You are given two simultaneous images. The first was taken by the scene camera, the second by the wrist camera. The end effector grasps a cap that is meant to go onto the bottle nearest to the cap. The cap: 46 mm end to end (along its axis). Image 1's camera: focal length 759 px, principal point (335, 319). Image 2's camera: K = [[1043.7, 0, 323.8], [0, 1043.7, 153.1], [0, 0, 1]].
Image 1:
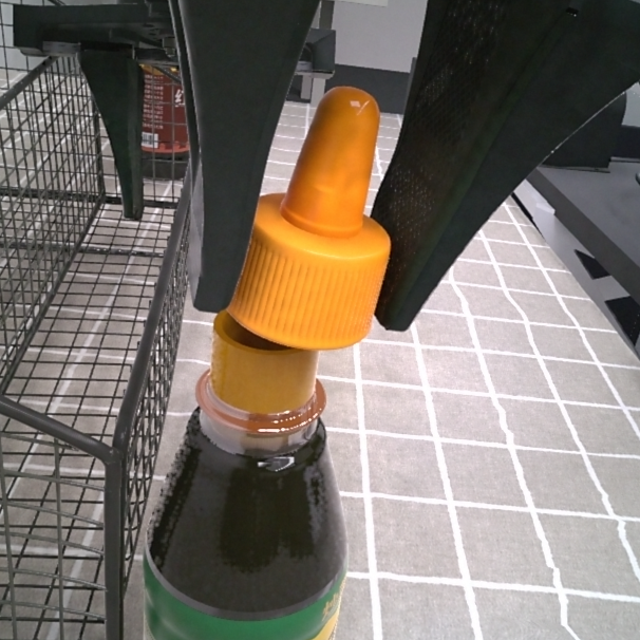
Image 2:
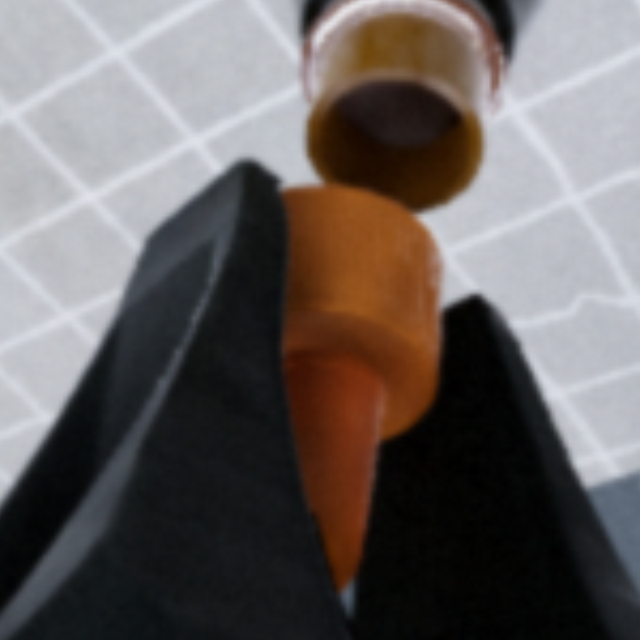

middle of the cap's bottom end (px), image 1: (296, 308)
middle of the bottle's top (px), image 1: (268, 325)
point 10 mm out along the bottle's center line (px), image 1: (271, 287)
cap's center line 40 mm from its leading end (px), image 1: (345, 122)
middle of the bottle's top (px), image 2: (393, 145)
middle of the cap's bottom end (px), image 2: (327, 265)
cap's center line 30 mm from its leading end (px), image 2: (311, 458)
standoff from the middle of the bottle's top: 1.3 cm
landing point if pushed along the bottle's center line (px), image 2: (338, 209)
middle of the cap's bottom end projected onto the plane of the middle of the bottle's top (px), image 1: (290, 359)
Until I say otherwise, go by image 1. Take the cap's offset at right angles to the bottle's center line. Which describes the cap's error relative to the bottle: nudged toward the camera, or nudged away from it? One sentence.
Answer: It's nudged toward the camera.
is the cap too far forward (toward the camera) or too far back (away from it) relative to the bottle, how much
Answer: too far forward, 13 mm
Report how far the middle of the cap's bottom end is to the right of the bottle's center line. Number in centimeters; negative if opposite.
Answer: 0.6
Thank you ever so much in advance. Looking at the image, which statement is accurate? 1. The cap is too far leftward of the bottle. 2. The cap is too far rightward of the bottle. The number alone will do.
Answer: 2
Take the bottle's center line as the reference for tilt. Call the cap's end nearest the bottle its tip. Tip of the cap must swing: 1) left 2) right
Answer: 2
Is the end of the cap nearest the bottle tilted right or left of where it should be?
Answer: left
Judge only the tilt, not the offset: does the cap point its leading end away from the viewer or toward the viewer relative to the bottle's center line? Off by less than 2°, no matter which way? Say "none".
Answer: none
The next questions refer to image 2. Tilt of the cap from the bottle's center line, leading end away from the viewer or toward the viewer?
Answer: toward
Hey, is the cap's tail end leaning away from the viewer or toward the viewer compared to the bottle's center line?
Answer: away
